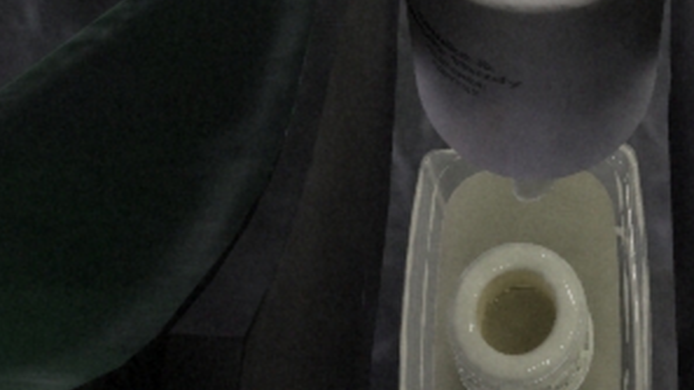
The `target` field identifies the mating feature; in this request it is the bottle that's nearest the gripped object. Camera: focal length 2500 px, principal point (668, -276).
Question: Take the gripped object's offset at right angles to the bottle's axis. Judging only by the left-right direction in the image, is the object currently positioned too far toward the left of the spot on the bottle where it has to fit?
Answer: No

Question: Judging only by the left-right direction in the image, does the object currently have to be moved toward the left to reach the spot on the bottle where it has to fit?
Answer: Yes

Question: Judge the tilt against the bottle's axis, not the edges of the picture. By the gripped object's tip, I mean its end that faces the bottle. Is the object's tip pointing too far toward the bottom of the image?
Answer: Yes

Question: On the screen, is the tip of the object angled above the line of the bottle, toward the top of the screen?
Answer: No

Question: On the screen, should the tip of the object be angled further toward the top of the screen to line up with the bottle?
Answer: Yes

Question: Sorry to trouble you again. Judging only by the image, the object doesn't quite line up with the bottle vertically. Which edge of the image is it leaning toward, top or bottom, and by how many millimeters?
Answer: Top, 5.2 mm
